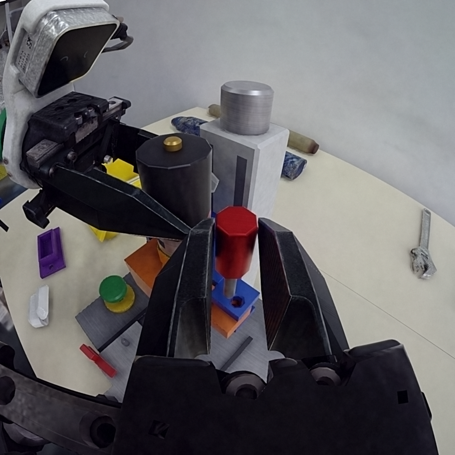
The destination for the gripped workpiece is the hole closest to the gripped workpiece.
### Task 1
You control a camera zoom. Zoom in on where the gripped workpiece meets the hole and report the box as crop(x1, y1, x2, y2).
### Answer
crop(170, 250, 270, 350)
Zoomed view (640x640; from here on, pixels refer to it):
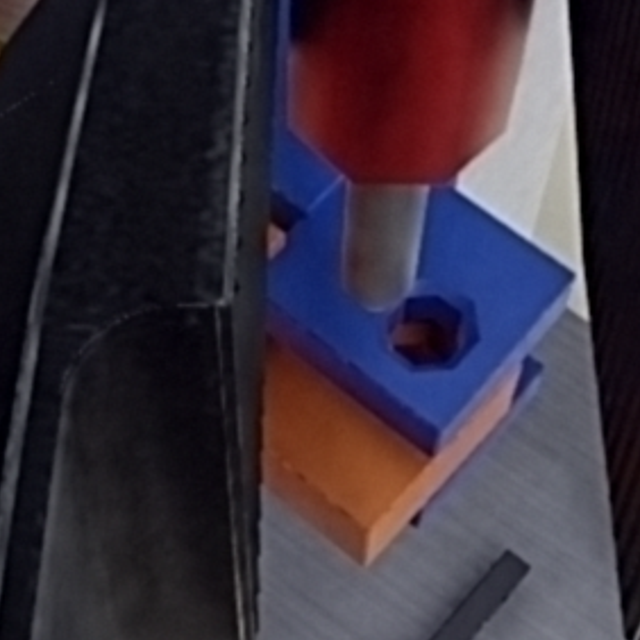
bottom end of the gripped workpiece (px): (374, 299)
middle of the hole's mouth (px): (427, 324)
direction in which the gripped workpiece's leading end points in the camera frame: [-0.04, 0.67, 0.74]
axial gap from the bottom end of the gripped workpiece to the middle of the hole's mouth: 9.9 mm
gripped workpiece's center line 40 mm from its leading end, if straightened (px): (400, 37)
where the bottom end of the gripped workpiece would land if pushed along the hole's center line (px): (370, 344)
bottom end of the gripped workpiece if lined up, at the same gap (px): (435, 278)
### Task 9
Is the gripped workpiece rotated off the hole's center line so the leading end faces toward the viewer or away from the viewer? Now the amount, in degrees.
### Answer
away, 1 degree
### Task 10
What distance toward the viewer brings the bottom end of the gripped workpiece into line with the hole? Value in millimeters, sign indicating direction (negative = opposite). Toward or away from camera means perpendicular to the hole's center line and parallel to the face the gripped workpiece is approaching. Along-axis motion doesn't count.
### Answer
-2.8
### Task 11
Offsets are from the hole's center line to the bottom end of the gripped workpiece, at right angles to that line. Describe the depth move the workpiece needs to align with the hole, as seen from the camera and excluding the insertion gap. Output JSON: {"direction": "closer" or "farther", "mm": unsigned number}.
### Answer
{"direction": "farther", "mm": 2.8}
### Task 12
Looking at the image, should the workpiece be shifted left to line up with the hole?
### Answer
No
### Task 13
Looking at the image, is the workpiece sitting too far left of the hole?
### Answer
Yes
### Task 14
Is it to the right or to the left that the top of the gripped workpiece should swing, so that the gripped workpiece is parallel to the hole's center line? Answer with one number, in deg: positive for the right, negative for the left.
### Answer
0
